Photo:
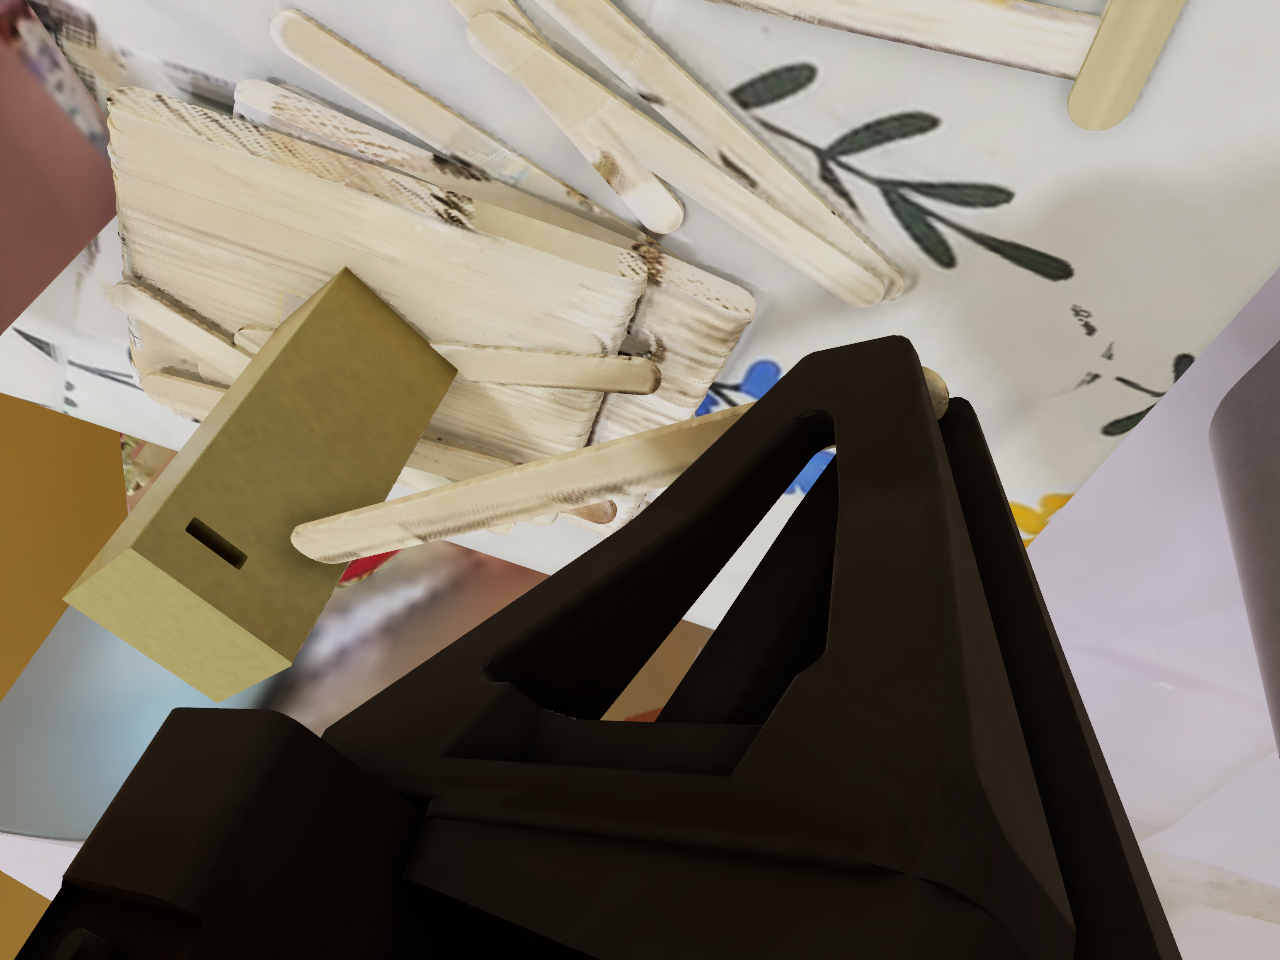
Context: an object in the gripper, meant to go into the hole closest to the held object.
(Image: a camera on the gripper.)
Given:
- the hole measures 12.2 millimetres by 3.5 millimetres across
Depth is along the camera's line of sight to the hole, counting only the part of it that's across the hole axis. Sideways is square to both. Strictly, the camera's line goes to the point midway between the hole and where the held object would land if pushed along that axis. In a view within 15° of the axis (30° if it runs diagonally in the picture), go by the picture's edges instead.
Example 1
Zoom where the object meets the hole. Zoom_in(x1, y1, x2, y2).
zoom_in(170, 350, 540, 720)
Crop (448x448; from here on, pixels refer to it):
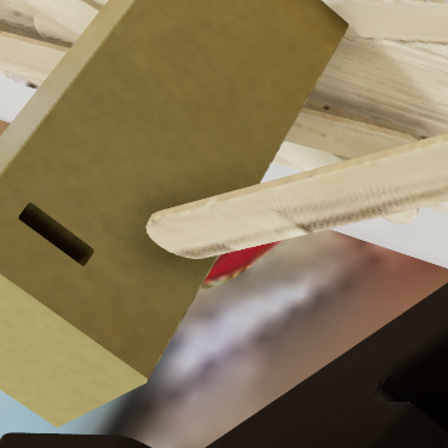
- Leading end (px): (159, 240)
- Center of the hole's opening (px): (57, 234)
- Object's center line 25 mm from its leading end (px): (273, 211)
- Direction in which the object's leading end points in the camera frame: [-0.81, 0.20, 0.55]
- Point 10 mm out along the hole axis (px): (89, 212)
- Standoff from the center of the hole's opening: 11.5 mm
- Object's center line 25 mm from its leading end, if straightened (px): (253, 181)
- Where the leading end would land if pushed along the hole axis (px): (121, 264)

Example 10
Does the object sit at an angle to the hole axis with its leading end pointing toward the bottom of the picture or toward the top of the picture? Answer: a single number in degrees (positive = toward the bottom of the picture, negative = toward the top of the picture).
-12

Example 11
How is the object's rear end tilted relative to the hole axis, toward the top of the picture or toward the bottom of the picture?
Down

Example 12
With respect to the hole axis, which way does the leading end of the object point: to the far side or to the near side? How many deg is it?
0 deg

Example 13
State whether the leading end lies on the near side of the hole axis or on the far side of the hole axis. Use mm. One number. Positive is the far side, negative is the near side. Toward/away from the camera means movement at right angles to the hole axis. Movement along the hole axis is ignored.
6.1

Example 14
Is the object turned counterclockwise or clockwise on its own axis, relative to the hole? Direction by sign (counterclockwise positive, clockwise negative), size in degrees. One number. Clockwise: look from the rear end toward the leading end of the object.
8

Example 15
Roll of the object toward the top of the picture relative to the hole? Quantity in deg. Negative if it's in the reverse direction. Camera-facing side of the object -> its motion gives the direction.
-8
